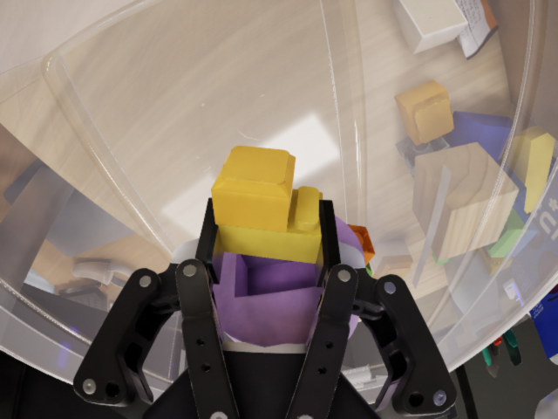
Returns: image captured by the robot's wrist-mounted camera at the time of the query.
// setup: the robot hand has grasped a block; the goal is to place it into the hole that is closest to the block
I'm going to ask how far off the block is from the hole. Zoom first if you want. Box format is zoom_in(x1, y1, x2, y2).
zoom_in(170, 110, 370, 310)
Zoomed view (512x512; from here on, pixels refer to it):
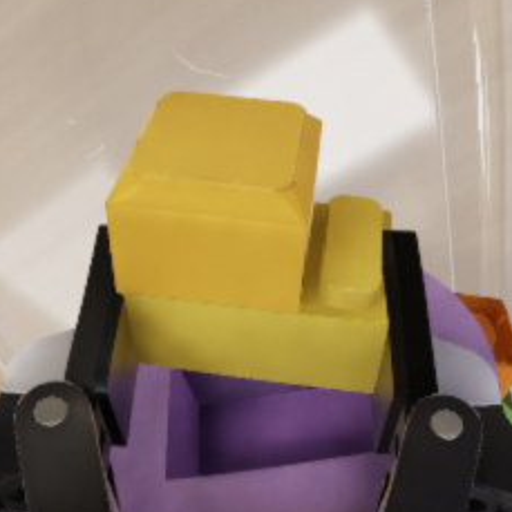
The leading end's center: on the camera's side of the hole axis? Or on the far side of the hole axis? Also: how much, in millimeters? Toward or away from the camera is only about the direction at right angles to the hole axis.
Far side, 6.6 mm
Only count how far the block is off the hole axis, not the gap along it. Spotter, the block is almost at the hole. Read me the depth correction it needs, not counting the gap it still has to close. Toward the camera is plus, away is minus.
+6.6 mm
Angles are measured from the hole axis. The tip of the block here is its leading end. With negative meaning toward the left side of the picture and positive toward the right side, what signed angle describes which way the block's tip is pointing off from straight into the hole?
-15°
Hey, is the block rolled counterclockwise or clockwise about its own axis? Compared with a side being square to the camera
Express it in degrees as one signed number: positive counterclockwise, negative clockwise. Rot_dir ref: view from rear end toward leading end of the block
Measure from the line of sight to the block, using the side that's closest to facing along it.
-5
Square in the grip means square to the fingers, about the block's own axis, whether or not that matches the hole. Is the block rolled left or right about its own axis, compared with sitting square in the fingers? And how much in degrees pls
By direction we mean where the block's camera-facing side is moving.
Left, 6°
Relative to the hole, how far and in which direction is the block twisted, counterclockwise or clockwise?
It's twisted 10° clockwise.
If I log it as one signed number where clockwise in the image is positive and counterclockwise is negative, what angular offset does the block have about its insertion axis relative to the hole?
10°
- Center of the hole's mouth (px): (279, 396)
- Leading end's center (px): (260, 318)
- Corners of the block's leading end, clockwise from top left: (163, 253), (378, 279), (375, 394), (126, 361)
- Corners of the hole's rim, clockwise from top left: (171, 351), (383, 316), (407, 446), (165, 480)
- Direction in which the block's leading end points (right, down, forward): [-0.06, 0.75, 0.66]
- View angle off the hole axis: 35°
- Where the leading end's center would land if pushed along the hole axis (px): (278, 370)
